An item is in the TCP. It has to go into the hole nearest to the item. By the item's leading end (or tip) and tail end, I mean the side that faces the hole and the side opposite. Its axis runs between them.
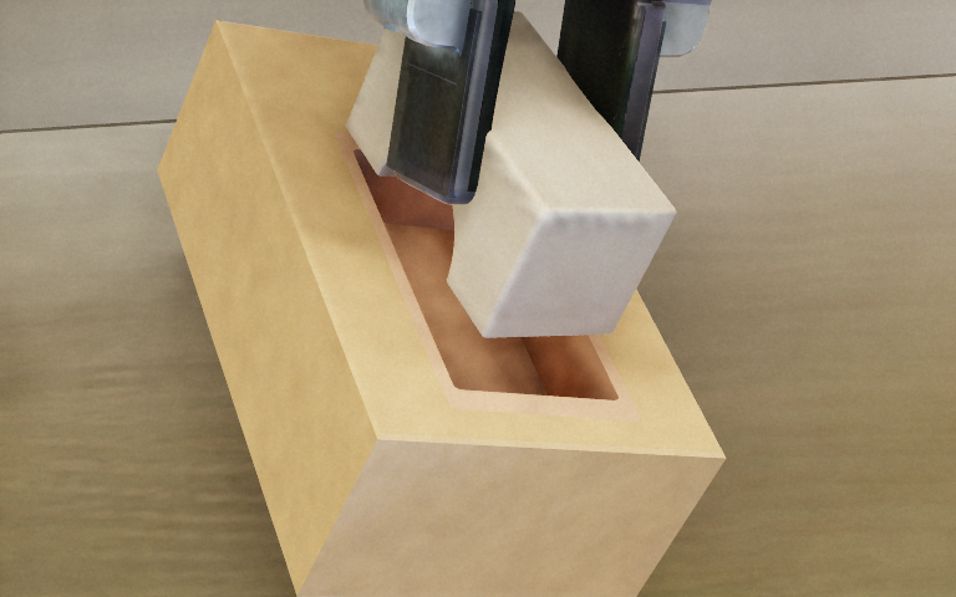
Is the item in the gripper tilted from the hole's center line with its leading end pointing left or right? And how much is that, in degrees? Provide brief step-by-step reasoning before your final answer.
Leading end at (474, 228)
20 mm back along its center line: (514, 143)
If it were straight, that would be at (516, 145)
The difference has a component of 3.2 px left
At about 5.53 px/mm, that's 3.2 / 5.53 = 0.6 mm
Its tail end leans asin(0.6 / 20) = 2° that way, so its leading end points right
=> 2° right
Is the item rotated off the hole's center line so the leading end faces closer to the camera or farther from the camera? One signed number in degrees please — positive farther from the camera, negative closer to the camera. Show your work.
If it were straight, the item would be seen about 57° from end-on
It's seen about 58° from end-on
Its tail end leans 58 - 57 = 1° farther from the camera, so its leading end points closer to the camera
=> -1
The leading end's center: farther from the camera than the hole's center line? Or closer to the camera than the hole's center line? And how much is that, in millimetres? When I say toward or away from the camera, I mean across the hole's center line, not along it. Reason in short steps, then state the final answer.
Leading end at (474, 228), hole at (481, 270)
Gap along the axis ≈ 6.2 mm
Pushed straight in, it lands at (462, 253)
Its miss has a component of 6.2 px farther from the camera
Scale that way ≈ 2.96 px/mm
Offset = 6.2 / 2.96 = 2.1 mm
=> 2.1 mm farther
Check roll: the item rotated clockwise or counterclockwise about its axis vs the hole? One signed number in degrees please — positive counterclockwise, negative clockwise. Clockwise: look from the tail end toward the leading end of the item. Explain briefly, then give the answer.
Across its leading end, its midline runs from (408, 228) to (538, 228)
Matched to the hole, that would run from (404, 221) to (542, 235)
So it's rolled about 8° counterclockwise
=> 8
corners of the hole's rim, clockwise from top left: (351, 148), (504, 167), (620, 400), (454, 389)
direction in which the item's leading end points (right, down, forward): [-0.36, 0.75, 0.55]
